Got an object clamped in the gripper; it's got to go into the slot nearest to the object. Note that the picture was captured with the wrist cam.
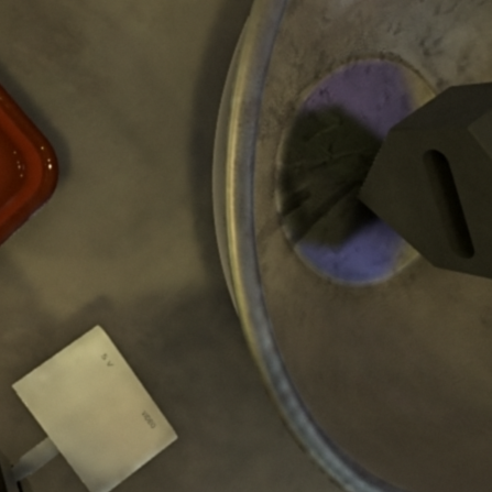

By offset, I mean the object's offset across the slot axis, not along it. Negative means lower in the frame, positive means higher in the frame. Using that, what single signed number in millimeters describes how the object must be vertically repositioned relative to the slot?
-12.8 mm
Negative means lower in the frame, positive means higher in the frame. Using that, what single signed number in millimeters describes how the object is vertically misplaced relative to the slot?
+12.8 mm
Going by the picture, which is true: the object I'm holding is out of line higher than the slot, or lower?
higher
